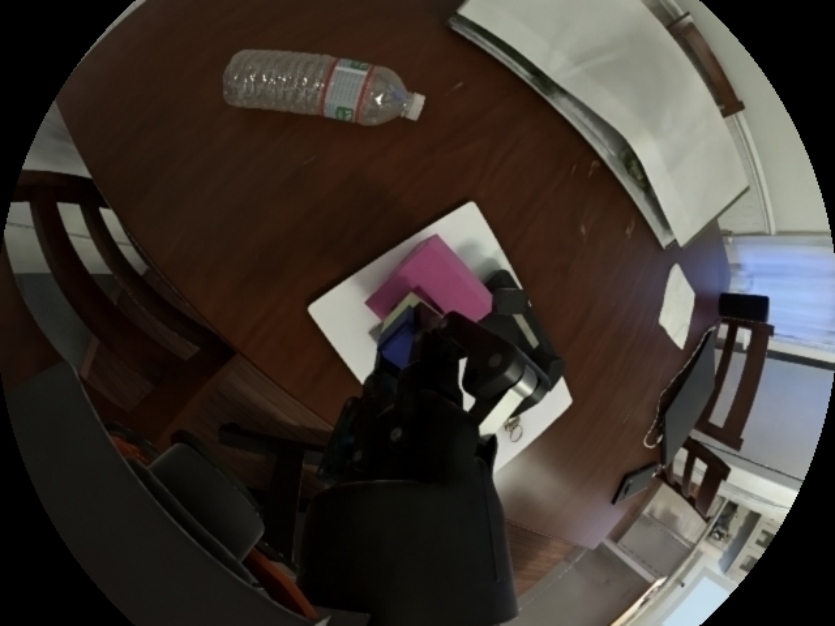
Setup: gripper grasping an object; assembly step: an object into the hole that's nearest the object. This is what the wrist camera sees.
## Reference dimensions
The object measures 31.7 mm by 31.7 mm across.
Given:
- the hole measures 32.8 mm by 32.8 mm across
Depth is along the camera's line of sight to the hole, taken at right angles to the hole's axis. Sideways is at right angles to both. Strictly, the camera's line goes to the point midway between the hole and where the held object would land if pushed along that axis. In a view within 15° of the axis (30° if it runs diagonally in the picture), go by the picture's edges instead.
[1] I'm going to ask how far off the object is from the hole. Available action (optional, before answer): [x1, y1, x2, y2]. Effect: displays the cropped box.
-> [340, 240, 480, 380]
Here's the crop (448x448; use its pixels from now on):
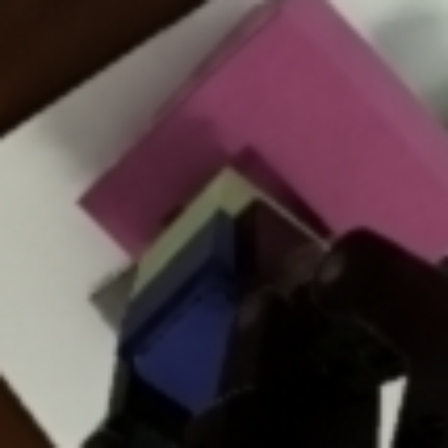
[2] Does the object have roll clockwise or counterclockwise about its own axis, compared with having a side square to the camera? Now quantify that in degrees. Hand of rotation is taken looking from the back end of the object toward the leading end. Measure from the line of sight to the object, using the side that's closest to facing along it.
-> clockwise, 33 degrees
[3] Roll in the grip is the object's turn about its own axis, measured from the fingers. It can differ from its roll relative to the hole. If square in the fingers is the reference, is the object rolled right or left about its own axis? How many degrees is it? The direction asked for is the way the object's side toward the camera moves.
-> left, 3 degrees
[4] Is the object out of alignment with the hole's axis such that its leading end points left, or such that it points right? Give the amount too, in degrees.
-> left, 11 degrees
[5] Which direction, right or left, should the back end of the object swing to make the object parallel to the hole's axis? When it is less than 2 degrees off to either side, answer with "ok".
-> left
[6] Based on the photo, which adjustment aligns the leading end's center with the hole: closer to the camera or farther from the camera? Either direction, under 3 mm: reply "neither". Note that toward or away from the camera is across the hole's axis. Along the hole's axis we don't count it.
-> neither
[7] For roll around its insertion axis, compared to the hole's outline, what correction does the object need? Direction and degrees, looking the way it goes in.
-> Clockwise 4°
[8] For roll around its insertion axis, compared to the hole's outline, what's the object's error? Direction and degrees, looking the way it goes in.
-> Counterclockwise 4°
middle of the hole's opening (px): [249, 231]
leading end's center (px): [236, 251]
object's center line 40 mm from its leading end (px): [222, 354]
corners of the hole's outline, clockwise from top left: [159, 220], [249, 142], [344, 242], [249, 312]
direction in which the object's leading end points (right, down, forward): [0.06, -0.49, 0.87]
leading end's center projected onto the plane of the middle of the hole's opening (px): [247, 232]
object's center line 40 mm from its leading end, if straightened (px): [182, 346]
